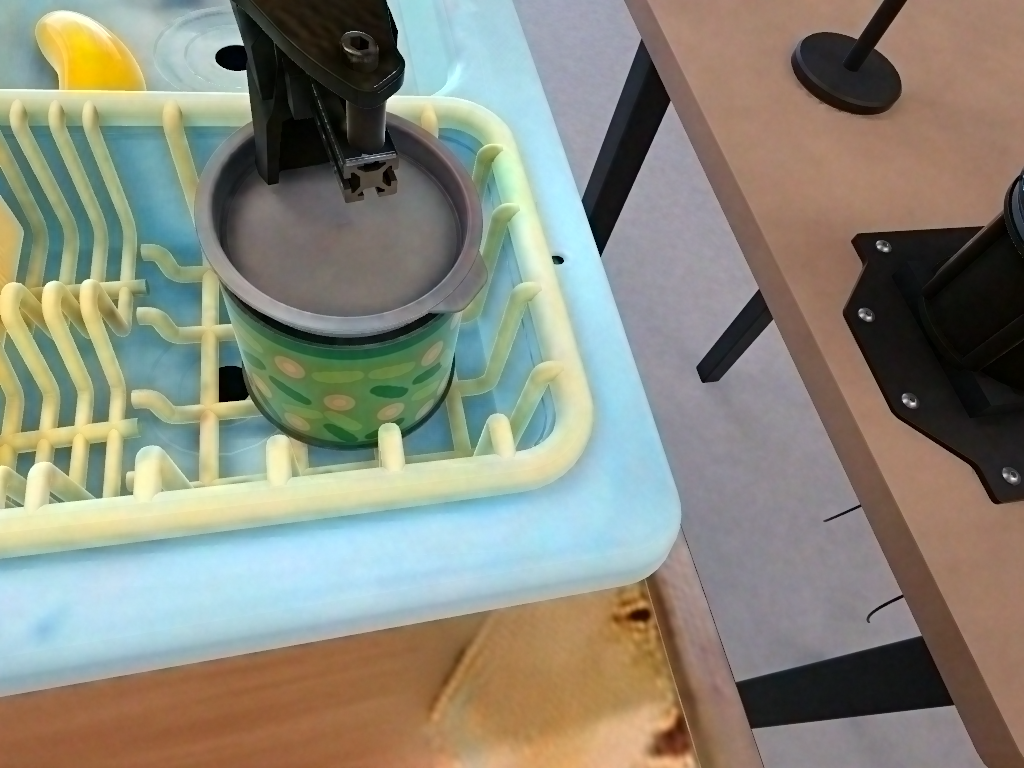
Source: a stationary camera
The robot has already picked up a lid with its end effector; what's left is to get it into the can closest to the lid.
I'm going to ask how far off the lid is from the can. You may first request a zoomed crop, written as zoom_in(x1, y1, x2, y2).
zoom_in(80, 80, 560, 560)
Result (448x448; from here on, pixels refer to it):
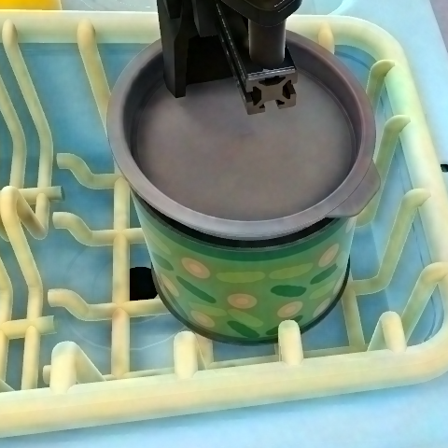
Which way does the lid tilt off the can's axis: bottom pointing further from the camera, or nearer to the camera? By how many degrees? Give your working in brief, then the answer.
If it were straight, the lid would be seen about 42° from end-on
It's seen about 36° from end-on
Its upper end leans 42 - 36 = 6° nearer to the camera, so its bottom points further from the camera
=> further, 6°
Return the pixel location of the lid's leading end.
x=247, y=143
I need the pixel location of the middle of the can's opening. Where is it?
x=249, y=153
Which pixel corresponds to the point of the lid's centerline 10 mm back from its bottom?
x=247, y=119
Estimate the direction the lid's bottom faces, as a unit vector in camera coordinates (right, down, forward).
[-0.20, 0.41, 0.89]
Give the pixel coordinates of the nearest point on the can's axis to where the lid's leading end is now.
x=248, y=142
